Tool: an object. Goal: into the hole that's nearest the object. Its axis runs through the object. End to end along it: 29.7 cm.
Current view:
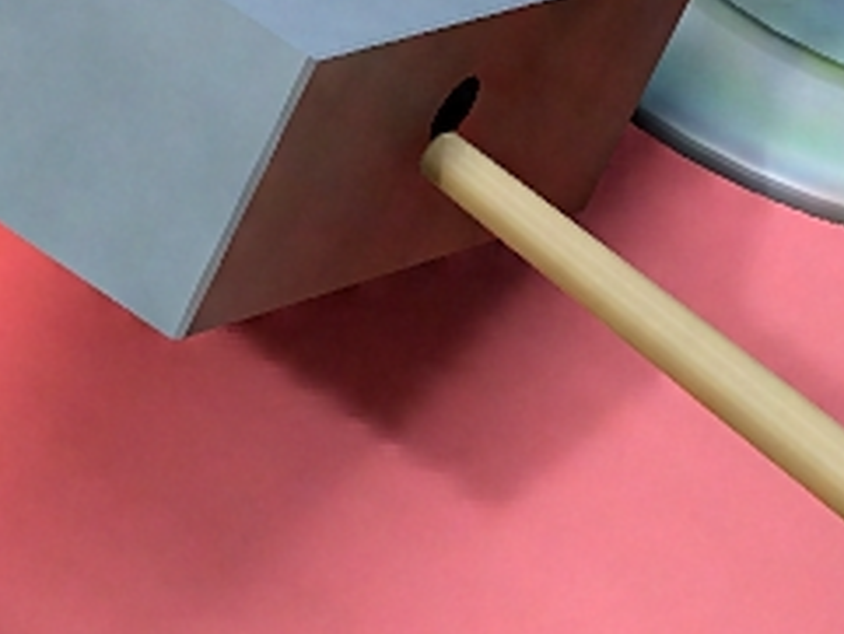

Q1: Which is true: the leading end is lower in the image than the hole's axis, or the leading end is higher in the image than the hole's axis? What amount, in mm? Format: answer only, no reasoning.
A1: Lower, 3.6 mm
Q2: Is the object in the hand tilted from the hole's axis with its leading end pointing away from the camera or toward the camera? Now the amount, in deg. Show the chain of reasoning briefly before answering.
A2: Leading end at [432, 149]
30 mm back along its center line: [720, 375]
If it were straight, that would be at [732, 347]
The difference has a component of 6.9 px away from the camera
At about 3.71 px/mm, that's 6.9 / 3.71 = 1.9 mm
Its rear end leans asin(1.9 / 30) = 4° that way, so its leading end points toward the camera
Answer: Toward, 4°
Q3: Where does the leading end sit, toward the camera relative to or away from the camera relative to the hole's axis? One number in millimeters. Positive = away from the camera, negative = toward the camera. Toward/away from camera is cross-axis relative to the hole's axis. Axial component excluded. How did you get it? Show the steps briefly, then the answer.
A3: Leading end at [432, 149], hole at [454, 110]
Gap along the axis ≈ 2.2 mm
Pushed straight in, it lands at [410, 134]
Its miss has a component of 23.3 px toward the camera
Scale that way ≈ 4.14 px/mm
Offset = 23.3 / 4.14 = 5.6 mm
Answer: -5.6
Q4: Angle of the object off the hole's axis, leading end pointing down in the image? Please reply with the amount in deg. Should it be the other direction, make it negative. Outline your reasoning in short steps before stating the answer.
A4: Leading end at [432, 149]
30 mm back along its center line: [720, 375]
If it were straight, that would be at [732, 347]
The difference has a component of 30.6 px down in the image
At about 12.69 px/mm, that's 30.6 / 12.69 = 2.4 mm
Its rear end leans asin(2.4 / 30) = 5° that way, so its leading end points up in the image
Answer: -5
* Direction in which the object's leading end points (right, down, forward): [-0.76, -0.60, 0.27]
